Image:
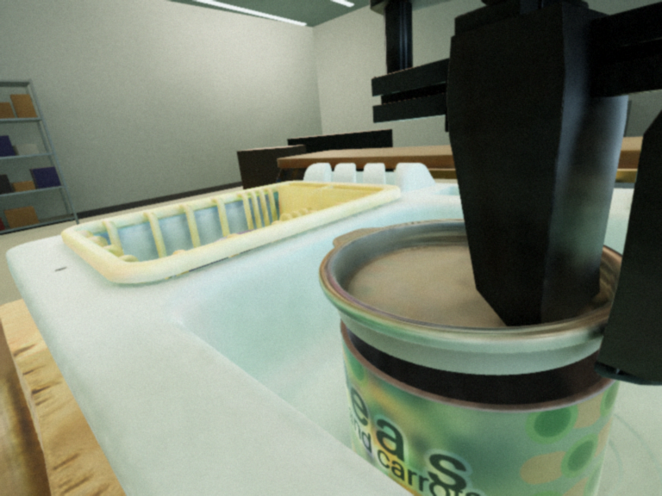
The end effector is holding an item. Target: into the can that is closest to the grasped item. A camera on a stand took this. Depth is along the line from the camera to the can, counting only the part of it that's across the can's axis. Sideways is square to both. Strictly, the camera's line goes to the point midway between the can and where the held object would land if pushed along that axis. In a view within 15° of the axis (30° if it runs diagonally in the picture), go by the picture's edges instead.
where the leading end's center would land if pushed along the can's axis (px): (456, 321)
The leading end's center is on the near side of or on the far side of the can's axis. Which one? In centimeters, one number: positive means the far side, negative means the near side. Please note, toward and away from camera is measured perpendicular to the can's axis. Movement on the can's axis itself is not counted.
-0.32
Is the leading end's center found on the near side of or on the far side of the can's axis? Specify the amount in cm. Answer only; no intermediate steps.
0.32 cm to the near side
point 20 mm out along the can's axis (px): (466, 240)
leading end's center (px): (457, 292)
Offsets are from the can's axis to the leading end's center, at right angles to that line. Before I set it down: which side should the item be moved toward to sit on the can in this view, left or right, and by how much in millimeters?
Right, 1.6 millimeters
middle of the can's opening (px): (464, 315)
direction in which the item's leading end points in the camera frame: [0.10, 0.94, 0.33]
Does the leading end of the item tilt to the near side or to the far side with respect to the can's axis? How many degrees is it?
0.9° to the far side
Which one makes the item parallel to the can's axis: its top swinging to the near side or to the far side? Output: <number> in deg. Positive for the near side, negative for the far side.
-0.9
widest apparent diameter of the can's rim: 271 px
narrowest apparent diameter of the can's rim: 129 px
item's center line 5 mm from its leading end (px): (458, 273)
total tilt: 1.0°
